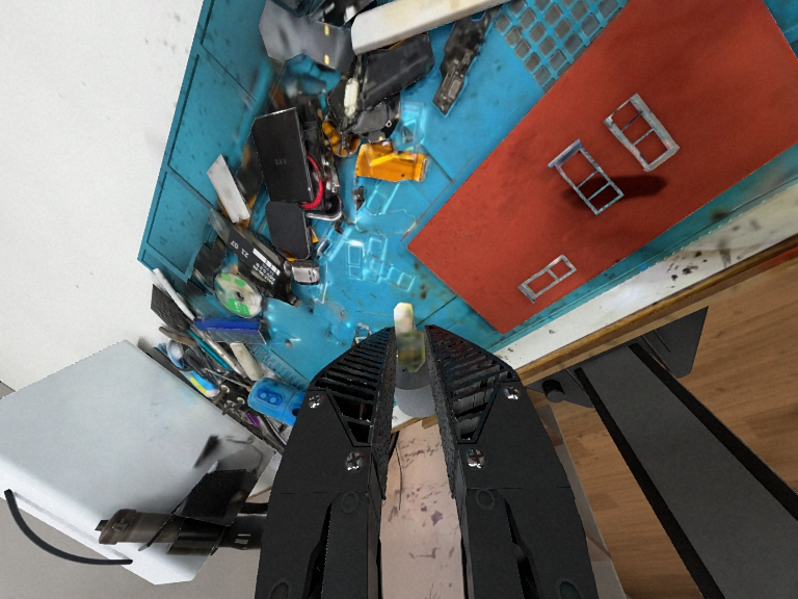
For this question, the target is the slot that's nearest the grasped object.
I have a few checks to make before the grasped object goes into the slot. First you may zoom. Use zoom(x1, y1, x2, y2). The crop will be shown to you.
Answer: zoom(320, 280, 470, 430)
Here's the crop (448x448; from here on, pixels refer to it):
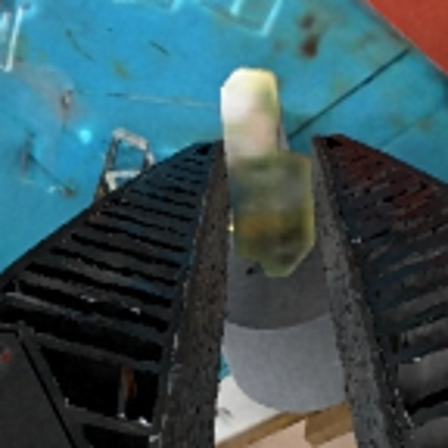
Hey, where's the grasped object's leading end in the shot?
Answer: x=282, y=275
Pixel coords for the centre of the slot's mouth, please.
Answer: x=285, y=262
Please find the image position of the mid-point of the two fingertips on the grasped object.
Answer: x=269, y=154
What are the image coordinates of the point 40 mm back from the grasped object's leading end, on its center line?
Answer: x=241, y=96
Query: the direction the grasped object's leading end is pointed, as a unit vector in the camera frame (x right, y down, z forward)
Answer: [0.20, 0.88, 0.43]
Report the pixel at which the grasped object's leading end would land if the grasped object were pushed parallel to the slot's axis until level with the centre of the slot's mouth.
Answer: x=283, y=279
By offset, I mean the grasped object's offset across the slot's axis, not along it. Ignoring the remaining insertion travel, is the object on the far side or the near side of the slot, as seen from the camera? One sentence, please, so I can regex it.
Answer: It is on the near side.
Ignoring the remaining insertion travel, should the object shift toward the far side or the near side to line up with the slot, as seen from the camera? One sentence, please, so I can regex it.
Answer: It should shift toward the far side.
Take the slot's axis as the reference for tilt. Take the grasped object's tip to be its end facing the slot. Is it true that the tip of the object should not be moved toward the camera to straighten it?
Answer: No
